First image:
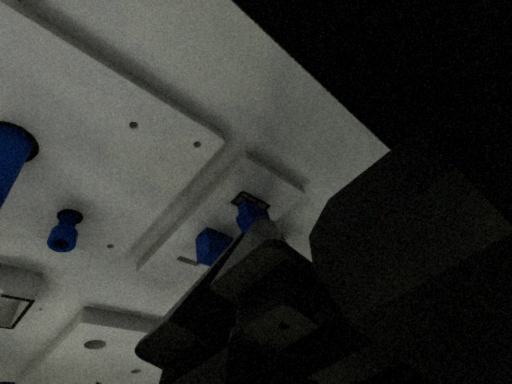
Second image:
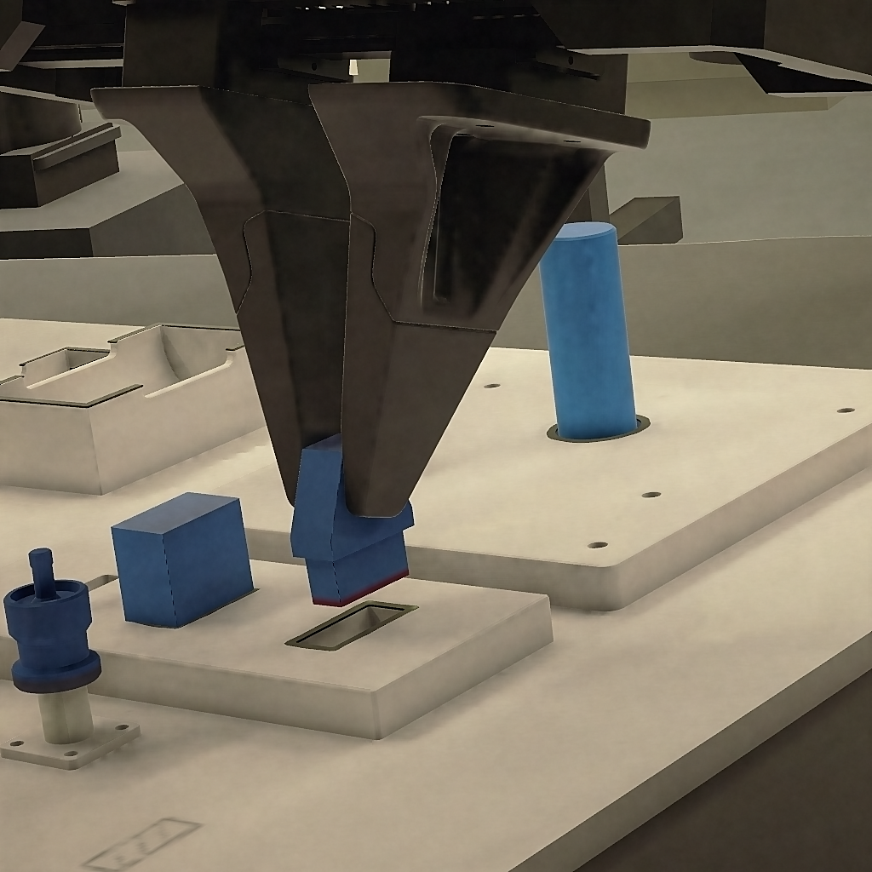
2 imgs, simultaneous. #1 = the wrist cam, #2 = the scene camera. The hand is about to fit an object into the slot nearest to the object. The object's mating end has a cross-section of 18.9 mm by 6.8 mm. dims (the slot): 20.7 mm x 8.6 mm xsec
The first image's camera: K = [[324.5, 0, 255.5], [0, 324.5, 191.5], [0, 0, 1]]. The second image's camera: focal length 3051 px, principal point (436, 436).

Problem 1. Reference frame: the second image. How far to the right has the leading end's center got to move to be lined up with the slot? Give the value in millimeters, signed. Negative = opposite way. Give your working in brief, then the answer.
Leading end at (361, 589), slot at (350, 625)
Gap along the axis ≈ 6.1 mm
Pushed straight in, it lands at (365, 623)
Its miss has a component of 14.9 px to the right
Scale that way ≈ 5.81 px/mm
Offset = 14.9 / 5.81 = 2.6 mm
So: -2.6
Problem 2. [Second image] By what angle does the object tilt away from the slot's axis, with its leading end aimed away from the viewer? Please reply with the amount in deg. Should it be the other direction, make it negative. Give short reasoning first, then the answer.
Leading end at (361, 589)
20 mm back along its center line: (345, 478)
If it were straight, that would be at (346, 478)
The difference has a component of 0.4 px away from the viewer
At about 1.57 px/mm, that's 0.4 / 1.57 = 0.3 mm
Its back end leans asin(0.3 / 20) = 1° that way, so its leading end points toward the viewer
So: -1
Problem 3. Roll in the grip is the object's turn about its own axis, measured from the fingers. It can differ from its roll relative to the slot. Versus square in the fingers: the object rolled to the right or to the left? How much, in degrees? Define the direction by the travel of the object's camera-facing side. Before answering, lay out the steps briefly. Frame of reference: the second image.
Across its leading end, its midline runs from (346, 588) to (376, 591)
Square in the fingers, that would run from (346, 588) to (376, 591)
So it's rolled about 0°
So: 0 deg
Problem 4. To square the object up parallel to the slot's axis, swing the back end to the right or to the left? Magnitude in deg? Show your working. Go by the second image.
Leading end at (361, 589)
20 mm back along its center line: (345, 478)
If it were straight, that would be at (346, 478)
The difference has a component of 1.3 px to the left
At about 5.88 px/mm, that's 1.3 / 5.88 = 0.2 mm
Its back end leans asin(0.2 / 20) = 1° that way, so its leading end points to the right
So: right, 1 deg
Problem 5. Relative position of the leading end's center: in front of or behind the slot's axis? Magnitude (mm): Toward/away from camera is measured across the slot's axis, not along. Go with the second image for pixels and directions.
behind, 0.2 mm
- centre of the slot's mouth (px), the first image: (251, 204)
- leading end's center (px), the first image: (252, 208)
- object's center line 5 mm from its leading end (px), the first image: (254, 214)
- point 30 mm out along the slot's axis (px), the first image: (261, 243)
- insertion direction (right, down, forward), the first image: [-0.19, -0.67, 0.71]
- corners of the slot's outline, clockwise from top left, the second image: (293, 642), (368, 603), (406, 608), (332, 647)
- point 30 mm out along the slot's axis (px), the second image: (328, 458)
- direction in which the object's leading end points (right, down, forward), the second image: [0.13, 0.96, 0.24]
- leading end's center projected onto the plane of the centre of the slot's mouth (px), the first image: (250, 201)
